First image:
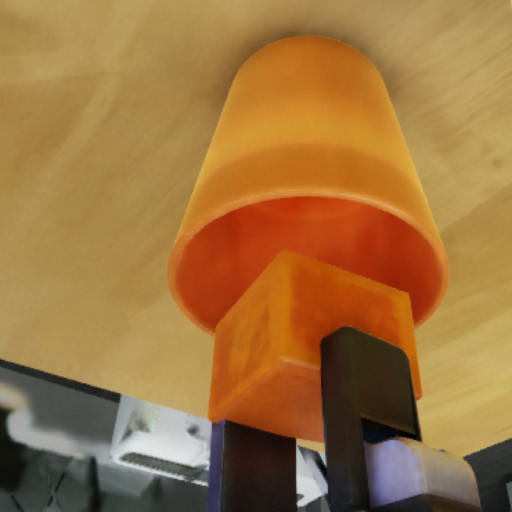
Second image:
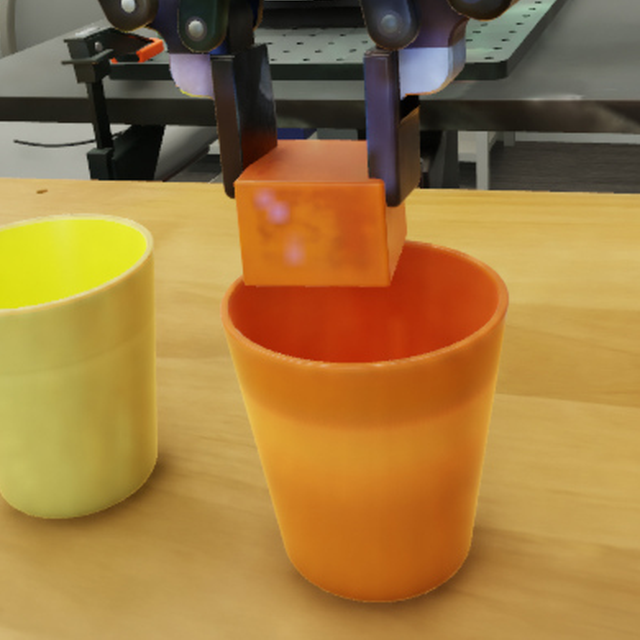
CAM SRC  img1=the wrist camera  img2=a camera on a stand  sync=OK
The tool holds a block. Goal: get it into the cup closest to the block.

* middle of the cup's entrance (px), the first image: [308, 289]
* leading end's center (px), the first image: [309, 309]
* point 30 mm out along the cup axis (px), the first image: [309, 387]
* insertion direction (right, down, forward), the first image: [-0.02, -0.79, 0.61]
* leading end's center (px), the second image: [329, 259]
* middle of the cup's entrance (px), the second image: [361, 295]
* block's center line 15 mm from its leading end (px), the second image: [325, 206]
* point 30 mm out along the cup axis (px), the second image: [354, 191]
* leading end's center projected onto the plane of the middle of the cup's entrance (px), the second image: [332, 301]
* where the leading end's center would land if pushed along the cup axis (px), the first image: [308, 270]

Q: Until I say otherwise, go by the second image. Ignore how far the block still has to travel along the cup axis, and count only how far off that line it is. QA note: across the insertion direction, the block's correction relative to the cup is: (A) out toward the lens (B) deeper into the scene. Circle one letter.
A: B

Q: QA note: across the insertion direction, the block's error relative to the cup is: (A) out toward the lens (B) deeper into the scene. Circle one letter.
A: A

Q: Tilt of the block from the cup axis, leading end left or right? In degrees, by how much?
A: 0°

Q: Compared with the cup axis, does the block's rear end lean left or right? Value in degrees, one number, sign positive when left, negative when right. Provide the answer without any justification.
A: 0

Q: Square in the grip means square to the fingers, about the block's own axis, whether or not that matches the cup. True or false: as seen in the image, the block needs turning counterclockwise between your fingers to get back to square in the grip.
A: False

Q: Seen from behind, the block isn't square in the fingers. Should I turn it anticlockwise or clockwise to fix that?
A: clockwise

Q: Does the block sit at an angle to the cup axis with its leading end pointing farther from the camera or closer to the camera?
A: closer

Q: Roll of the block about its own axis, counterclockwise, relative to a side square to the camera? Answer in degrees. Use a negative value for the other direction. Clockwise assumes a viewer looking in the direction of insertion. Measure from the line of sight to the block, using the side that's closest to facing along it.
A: -12

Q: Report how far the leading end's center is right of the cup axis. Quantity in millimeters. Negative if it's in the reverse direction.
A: -7.9
